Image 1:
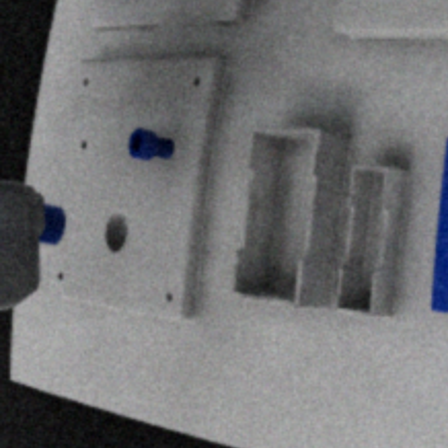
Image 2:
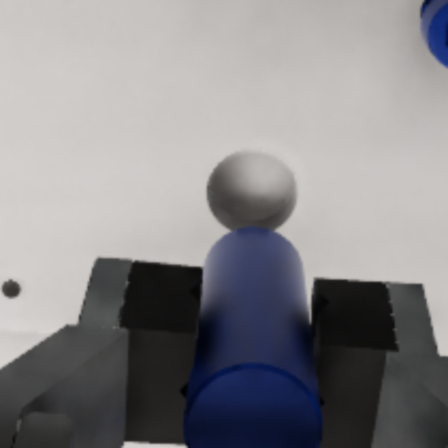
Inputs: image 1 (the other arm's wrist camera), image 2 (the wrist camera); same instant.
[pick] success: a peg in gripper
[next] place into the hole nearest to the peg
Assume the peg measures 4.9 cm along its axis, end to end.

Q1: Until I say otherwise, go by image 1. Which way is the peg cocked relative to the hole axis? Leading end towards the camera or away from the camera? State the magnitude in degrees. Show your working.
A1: If it were straight, the peg would be seen about 56° from end-on
It's seen about 57° from end-on
Its rear end leans 57 - 56 = 1° away from the camera, so its leading end points towards the camera
Answer: Towards, 1°

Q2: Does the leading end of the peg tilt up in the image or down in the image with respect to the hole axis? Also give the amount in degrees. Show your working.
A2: Leading end at [56, 226]
10 mm back along its center line: [39, 222]
If it were straight, that would be at [39, 224]
The difference has a component of 1.7 px up in the image
At about 2.47 px/mm, that's 1.7 / 2.47 = 0.7 mm
Its rear end leans asin(0.7 / 10) = 4° that way, so its leading end points down in the image
Answer: Down, 4°

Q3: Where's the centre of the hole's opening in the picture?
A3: [115, 232]

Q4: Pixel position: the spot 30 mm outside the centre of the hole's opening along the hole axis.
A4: [66, 226]

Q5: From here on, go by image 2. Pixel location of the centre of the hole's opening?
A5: [252, 192]

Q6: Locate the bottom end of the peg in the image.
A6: [253, 274]

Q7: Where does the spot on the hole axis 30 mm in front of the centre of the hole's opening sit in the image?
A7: [254, 258]

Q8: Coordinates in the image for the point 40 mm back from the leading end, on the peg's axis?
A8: [253, 393]

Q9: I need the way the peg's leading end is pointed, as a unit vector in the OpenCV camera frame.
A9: [0.02, -0.19, 0.98]

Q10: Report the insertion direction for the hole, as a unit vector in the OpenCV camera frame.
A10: [0.00, -0.26, 0.97]

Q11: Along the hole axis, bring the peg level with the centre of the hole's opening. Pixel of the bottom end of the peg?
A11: [250, 193]

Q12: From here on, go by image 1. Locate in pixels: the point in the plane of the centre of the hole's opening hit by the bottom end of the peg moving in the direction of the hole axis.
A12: [115, 232]

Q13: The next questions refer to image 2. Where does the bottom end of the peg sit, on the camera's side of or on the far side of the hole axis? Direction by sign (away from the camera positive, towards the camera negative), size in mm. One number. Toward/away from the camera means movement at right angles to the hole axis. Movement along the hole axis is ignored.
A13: 0.1

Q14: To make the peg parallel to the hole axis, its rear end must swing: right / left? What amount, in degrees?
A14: Right, 1°
